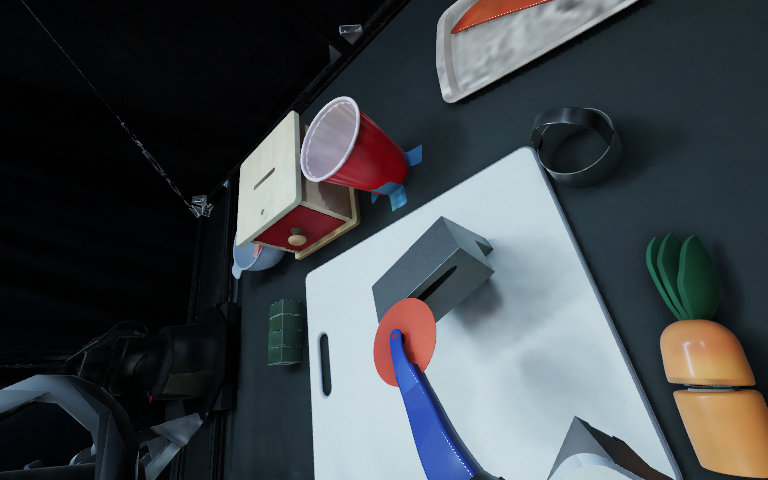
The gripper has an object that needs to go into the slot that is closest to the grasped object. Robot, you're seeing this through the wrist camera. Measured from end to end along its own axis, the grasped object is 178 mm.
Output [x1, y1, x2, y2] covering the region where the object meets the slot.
[220, 150, 550, 480]
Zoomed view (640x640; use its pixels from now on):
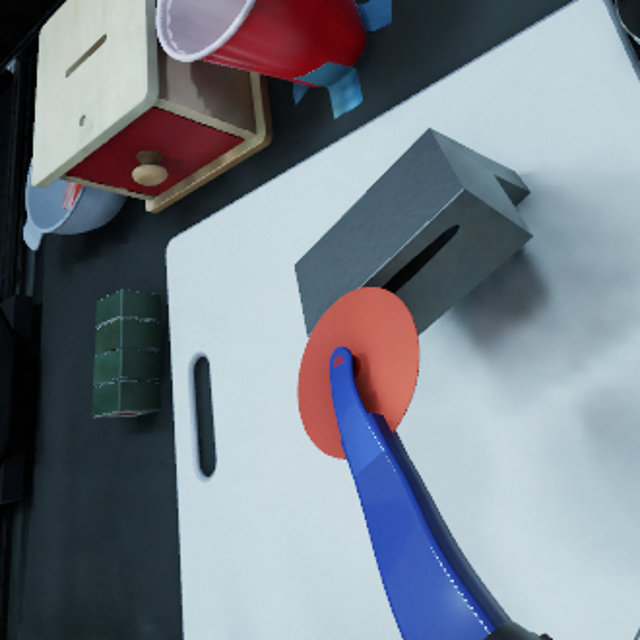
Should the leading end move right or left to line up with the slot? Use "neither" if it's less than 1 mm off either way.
right
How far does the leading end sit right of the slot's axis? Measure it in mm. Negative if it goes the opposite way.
-33
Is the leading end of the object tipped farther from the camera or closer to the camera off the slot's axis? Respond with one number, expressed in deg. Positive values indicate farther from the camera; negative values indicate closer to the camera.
+1
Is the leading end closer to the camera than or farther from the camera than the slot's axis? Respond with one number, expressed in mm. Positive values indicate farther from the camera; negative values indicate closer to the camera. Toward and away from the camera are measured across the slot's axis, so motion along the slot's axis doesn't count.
+4
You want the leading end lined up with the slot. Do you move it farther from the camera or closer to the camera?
closer
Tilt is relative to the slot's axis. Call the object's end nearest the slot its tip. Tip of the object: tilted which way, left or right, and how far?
11° to the left
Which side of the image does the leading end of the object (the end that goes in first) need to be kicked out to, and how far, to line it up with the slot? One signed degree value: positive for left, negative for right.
-11°
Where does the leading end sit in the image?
(325, 313)
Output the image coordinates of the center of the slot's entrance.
(402, 277)
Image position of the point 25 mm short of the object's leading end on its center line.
(348, 358)
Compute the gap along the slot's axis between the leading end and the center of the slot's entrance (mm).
4
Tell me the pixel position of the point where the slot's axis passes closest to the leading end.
(404, 283)
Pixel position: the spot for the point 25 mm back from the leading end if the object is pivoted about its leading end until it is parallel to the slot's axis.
(336, 363)
